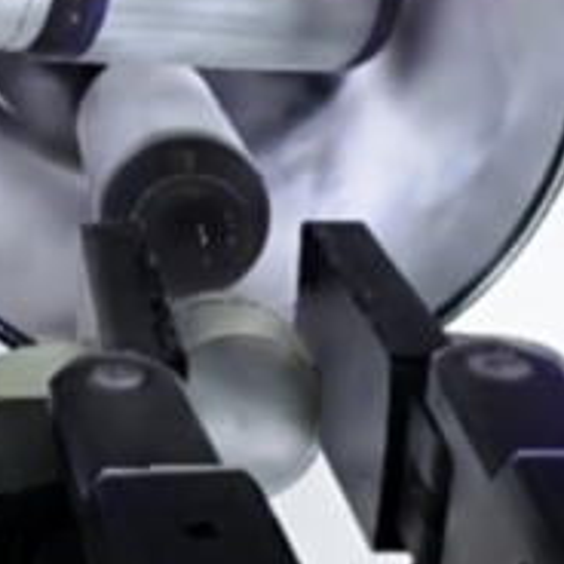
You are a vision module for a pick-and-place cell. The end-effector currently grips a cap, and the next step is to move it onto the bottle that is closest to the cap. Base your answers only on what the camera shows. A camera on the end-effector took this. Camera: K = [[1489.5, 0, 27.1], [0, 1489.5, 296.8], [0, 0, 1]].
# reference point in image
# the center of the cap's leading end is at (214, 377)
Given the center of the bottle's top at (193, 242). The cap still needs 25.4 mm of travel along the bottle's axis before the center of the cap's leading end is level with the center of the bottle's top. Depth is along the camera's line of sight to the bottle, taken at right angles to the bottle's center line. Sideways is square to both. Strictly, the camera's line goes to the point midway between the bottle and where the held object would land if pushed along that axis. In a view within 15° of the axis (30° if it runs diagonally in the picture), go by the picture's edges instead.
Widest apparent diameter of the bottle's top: 123 px
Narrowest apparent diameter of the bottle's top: 114 px
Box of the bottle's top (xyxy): [132, 183, 254, 299]
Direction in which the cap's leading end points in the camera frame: [-0.06, -0.32, 0.95]
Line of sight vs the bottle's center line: 20 degrees
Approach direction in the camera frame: [-0.02, -0.35, 0.94]
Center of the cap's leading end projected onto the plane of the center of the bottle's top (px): (189, 302)
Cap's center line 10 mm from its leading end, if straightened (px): (226, 412)

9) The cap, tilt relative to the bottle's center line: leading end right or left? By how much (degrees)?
Left, 3 degrees

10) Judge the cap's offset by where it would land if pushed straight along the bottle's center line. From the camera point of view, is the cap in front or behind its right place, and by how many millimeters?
Behind, 8 mm
